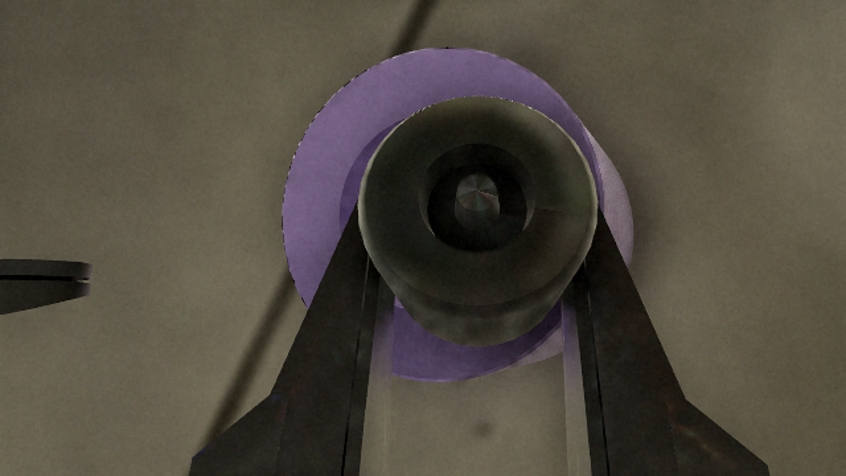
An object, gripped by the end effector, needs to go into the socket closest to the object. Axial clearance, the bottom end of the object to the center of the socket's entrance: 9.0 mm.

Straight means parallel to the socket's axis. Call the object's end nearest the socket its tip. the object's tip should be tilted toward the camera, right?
yes

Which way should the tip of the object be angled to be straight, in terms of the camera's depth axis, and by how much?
Toward the camera, 9°

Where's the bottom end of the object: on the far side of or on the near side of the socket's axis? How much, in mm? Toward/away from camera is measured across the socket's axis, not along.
Near side, 9.0 mm

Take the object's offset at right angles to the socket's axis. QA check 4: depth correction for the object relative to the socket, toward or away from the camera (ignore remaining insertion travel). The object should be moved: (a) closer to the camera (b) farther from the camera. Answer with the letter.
b

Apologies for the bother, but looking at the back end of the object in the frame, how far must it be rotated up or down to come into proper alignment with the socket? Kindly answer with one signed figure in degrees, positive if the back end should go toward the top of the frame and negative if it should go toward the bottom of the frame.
-18°

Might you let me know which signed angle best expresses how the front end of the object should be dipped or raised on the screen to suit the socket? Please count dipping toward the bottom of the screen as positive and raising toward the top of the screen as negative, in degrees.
-18°
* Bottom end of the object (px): (477, 264)
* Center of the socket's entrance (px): (433, 212)
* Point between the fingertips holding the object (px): (476, 181)
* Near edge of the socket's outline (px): (529, 237)
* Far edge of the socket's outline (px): (342, 187)
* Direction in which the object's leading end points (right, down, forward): [0.06, 0.33, 0.94]
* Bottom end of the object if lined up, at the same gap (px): (408, 203)
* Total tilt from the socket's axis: 20 degrees
